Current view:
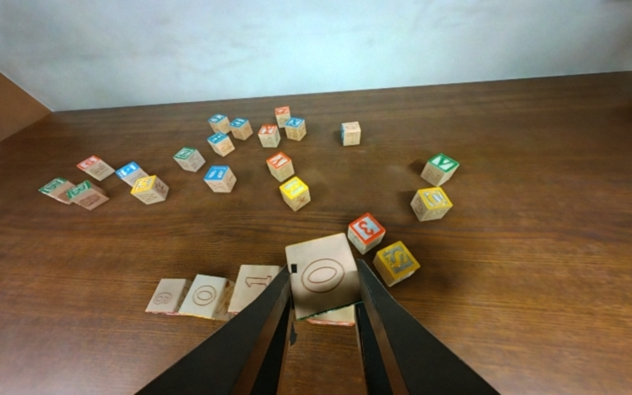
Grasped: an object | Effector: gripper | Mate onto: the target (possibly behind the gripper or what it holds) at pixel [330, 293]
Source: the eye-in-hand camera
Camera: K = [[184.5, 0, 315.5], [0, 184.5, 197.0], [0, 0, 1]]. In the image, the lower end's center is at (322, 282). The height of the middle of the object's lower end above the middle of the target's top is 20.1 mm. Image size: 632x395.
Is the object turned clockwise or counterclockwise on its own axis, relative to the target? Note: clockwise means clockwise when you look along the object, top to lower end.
counterclockwise
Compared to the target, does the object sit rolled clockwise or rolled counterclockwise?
counterclockwise
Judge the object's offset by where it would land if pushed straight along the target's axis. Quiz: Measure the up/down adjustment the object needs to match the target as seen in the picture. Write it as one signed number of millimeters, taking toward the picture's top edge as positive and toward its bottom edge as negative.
-2.6 mm
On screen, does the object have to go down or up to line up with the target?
Down
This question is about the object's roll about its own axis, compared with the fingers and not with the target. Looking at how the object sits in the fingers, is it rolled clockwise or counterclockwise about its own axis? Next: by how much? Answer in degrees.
15° counterclockwise
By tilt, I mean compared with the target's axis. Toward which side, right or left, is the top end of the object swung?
right
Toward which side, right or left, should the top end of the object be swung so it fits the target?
left
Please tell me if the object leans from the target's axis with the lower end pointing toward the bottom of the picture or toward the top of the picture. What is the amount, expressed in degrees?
4° up
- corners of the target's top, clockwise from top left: (310, 269), (352, 270), (355, 323), (306, 320)
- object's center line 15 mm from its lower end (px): (322, 277)
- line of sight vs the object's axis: 9°
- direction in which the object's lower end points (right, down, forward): [0.01, 0.55, 0.83]
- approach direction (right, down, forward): [0.09, 0.60, 0.79]
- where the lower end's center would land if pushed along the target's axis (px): (324, 289)
